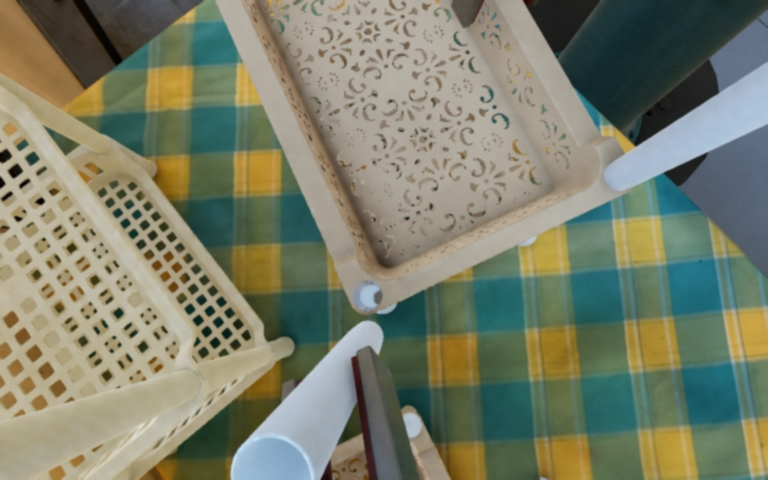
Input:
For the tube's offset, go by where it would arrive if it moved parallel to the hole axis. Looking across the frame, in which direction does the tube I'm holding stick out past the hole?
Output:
To the right.
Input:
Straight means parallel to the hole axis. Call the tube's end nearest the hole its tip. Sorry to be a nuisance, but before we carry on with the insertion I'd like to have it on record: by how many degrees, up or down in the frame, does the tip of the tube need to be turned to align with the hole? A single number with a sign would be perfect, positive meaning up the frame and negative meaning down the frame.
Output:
-9.2°
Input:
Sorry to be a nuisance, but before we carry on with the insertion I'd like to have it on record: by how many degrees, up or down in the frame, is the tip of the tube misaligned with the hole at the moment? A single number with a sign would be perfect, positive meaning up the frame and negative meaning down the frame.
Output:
+9.2°
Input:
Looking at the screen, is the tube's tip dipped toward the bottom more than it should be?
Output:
No
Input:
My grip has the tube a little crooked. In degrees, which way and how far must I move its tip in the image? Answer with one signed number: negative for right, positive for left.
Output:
5.8°
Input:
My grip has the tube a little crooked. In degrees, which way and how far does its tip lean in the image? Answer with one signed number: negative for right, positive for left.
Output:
-5.8°
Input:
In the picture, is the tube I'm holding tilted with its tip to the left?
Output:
No
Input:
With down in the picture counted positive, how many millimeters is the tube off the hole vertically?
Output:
20.0 mm
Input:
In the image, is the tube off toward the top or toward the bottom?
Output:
Bottom
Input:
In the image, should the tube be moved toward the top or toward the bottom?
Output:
Top
